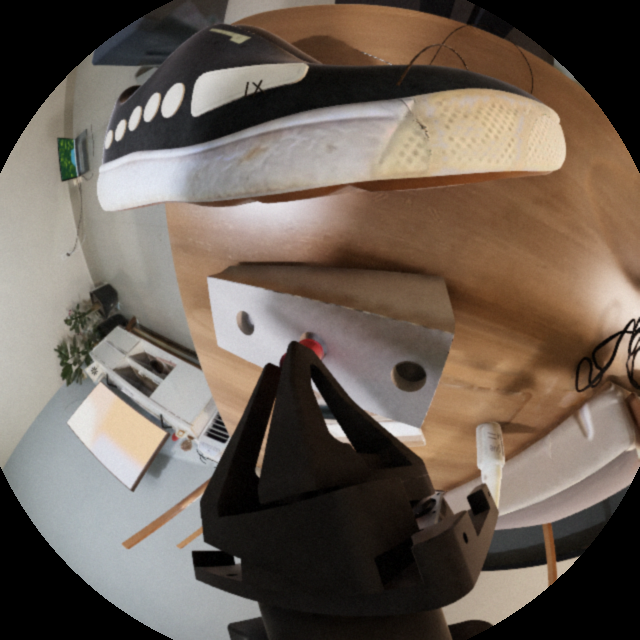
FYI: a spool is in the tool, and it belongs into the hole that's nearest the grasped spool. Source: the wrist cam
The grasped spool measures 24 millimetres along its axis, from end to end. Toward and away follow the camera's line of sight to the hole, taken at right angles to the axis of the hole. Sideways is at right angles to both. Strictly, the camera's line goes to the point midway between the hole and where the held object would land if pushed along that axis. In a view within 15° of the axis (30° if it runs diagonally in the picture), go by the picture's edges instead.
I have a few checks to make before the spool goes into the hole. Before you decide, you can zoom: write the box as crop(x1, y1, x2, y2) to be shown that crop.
crop(240, 300, 340, 400)
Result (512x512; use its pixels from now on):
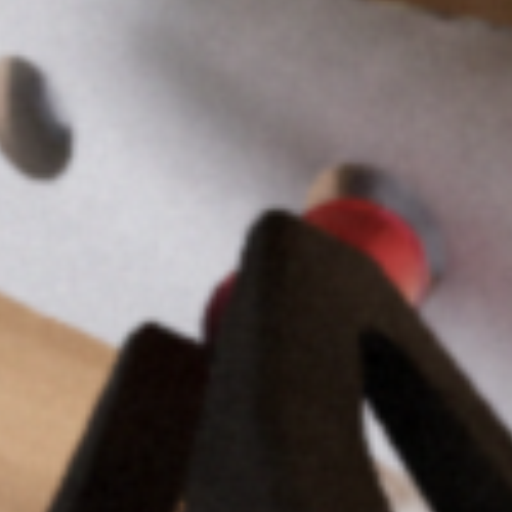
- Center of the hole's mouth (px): [372, 238]
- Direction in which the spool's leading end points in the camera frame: [0.27, -0.20, 0.94]
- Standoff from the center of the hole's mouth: 5 mm
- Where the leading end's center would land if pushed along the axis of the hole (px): [378, 250]
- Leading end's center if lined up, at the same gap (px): [348, 258]
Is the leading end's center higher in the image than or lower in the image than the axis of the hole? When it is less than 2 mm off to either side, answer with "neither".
neither
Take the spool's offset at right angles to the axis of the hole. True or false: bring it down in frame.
False
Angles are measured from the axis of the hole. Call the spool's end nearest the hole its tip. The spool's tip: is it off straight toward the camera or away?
Away, by 18°.
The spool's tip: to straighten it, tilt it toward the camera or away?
Toward, by 18°.
